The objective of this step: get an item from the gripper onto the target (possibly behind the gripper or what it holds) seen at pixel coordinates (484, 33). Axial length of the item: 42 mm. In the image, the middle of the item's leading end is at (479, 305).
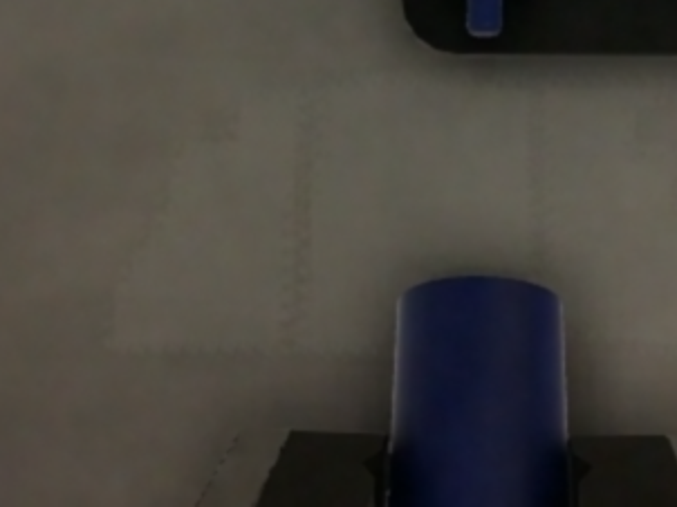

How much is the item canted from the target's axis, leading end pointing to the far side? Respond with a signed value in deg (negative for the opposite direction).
21.6
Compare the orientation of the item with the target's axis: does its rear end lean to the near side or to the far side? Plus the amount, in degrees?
21.6 degrees to the near side
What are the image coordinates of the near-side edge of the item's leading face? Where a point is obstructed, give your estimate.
(479, 275)
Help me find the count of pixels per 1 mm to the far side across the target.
2.0
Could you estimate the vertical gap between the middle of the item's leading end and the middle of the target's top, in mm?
32
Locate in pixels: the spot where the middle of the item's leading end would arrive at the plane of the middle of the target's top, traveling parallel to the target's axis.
(481, 33)
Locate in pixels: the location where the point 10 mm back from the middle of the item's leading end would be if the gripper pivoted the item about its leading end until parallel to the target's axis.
(479, 403)
